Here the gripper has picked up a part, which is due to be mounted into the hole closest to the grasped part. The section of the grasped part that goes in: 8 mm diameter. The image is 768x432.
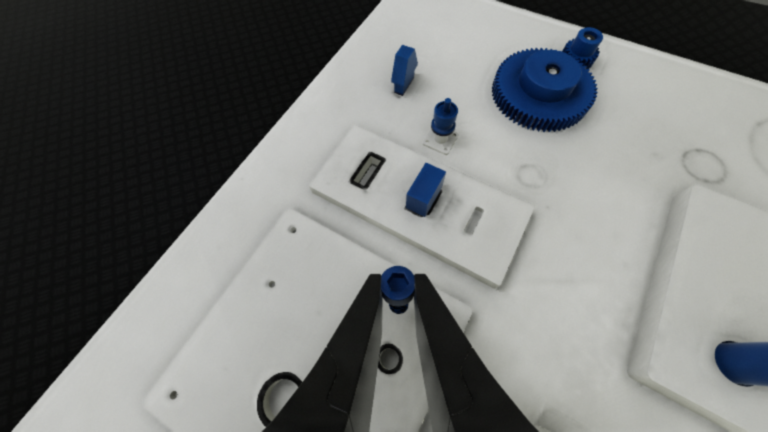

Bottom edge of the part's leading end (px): (398, 314)
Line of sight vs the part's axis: 16°
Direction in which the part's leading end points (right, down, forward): [0.05, 0.52, 0.85]
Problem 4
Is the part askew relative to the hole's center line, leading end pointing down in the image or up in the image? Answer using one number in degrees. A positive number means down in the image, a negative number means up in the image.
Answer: 8
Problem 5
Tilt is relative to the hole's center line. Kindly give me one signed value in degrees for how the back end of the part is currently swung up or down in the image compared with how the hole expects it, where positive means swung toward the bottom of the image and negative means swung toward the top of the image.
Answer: -8°
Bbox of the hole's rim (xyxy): [379, 348, 398, 369]
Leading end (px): (398, 304)
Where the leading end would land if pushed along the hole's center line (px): (398, 310)
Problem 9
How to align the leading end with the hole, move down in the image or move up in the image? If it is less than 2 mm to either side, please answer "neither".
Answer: Down
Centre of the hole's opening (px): (389, 358)
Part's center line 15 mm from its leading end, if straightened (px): (398, 299)
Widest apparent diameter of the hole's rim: 21 px
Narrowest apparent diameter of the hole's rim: 19 px
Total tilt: 8°
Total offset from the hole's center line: 2.15 cm
